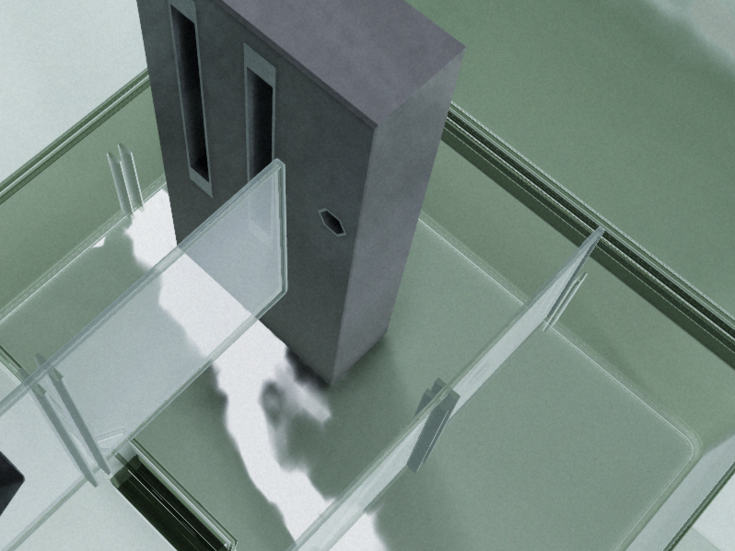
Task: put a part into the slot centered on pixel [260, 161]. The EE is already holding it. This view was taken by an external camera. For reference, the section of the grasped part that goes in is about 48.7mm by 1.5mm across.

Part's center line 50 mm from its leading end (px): (88, 410)
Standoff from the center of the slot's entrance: 5 mm
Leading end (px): (283, 231)

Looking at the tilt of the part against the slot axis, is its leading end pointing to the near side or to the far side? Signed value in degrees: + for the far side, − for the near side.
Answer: 0.8
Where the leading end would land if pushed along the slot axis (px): (302, 214)
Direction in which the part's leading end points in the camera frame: [0.69, -0.65, 0.32]
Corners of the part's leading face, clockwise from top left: (278, 155), (284, 160), (287, 291), (282, 287)
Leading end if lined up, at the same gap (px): (240, 178)

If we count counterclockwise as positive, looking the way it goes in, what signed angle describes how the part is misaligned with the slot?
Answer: 2.9°

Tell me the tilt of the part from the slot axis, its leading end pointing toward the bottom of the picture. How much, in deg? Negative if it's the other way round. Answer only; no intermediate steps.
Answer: -0.6

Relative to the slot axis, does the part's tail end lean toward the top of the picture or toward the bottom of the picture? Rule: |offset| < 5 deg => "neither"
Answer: neither
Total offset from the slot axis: 13 mm
